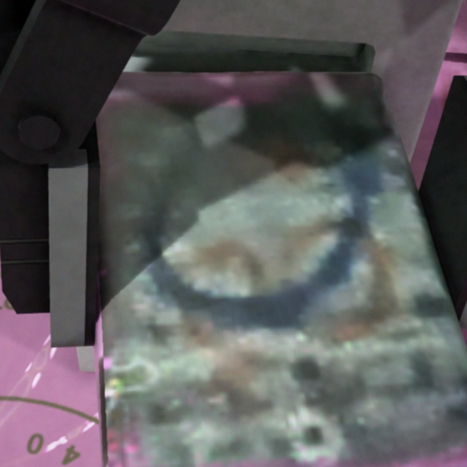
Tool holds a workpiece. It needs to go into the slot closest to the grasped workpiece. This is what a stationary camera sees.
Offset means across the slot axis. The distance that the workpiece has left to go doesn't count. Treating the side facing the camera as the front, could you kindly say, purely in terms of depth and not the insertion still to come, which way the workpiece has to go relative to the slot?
Toward the back
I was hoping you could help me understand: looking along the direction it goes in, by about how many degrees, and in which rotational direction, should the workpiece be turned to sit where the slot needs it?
5° counterclockwise
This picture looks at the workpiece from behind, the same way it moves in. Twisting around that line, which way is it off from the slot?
Clockwise.
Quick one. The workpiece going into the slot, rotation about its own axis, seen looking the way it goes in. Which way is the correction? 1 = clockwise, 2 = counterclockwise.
2
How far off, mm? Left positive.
-1.1 mm
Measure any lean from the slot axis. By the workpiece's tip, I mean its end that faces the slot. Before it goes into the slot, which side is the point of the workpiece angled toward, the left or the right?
It's angled toward the left.
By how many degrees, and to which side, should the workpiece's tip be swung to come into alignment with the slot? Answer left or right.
10 degrees, right
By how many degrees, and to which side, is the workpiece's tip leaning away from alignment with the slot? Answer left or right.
10 degrees, left
